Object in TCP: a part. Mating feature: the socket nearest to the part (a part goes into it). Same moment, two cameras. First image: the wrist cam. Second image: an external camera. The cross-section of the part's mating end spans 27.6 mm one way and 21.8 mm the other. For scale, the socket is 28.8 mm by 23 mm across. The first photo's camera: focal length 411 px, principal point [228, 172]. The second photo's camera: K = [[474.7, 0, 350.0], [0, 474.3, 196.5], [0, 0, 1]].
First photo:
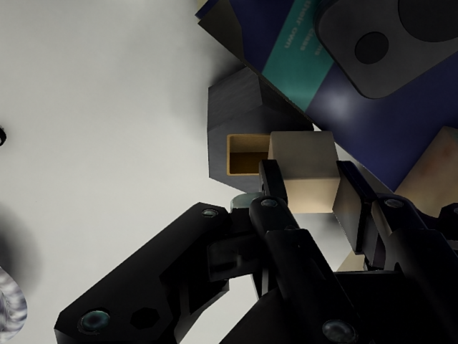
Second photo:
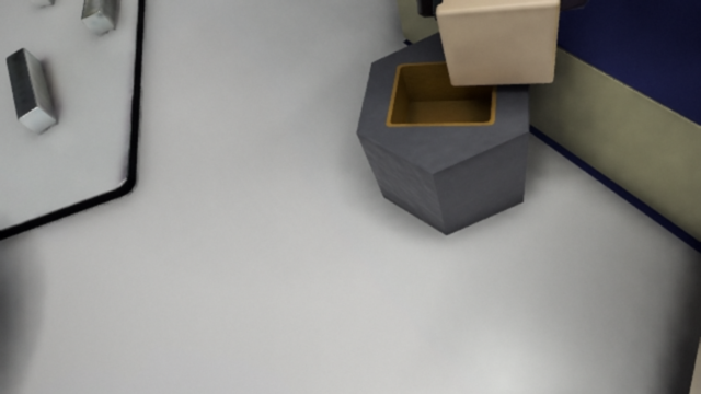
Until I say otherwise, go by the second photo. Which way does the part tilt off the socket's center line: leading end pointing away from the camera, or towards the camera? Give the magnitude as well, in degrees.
away, 6°
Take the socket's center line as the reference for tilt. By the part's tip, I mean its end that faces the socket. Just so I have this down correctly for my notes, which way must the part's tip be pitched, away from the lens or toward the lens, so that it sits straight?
Toward
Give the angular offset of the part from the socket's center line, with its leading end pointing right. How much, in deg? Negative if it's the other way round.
+1
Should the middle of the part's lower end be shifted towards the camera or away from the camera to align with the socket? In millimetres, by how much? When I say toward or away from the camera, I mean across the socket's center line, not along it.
towards, 6.0 mm
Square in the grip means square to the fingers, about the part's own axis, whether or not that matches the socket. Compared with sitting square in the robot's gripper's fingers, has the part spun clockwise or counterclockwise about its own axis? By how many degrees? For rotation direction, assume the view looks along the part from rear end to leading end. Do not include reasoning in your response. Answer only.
clockwise, 1°
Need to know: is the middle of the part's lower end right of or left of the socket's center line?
right
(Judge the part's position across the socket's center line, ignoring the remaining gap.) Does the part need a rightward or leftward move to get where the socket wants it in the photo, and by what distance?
Leftward, 17.6 mm
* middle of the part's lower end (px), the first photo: [298, 148]
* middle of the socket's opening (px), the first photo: [259, 155]
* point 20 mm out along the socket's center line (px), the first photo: [263, 183]
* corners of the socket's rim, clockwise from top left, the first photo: [229, 135], [291, 134], [287, 173], [229, 173]
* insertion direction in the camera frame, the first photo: [-0.02, -0.64, 0.76]
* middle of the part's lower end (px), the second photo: [502, 54]
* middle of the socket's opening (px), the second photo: [442, 92]
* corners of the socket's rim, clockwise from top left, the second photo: [400, 66], [494, 61], [490, 122], [389, 123]
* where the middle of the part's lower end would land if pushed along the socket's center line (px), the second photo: [502, 69]
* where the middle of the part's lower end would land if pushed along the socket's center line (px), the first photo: [296, 140]
